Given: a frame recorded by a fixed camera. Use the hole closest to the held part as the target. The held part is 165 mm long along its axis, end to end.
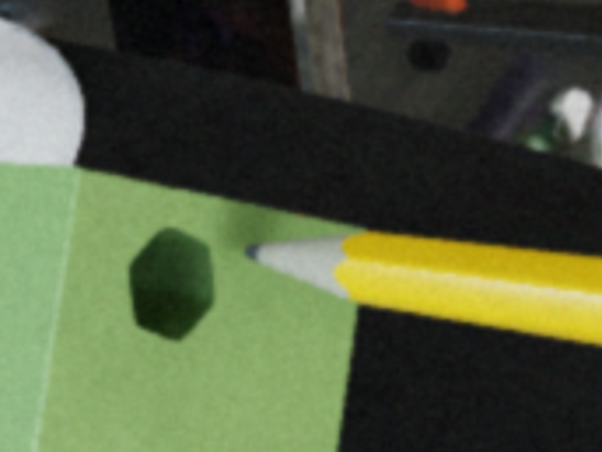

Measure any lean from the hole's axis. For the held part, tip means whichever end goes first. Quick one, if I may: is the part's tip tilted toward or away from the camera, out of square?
Toward
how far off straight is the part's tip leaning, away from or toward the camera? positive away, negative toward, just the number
-5°
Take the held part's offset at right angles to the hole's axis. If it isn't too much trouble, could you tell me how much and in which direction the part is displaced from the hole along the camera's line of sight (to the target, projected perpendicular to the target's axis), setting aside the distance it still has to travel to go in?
6.4 mm away from the camera
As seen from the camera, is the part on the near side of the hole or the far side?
far
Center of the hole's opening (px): (172, 284)
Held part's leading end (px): (247, 251)
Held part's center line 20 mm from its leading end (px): (411, 274)
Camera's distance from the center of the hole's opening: 14.8 cm
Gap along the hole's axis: 4.3 mm
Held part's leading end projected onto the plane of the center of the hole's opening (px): (219, 247)
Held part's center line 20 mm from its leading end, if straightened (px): (400, 272)
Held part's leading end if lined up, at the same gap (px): (199, 289)
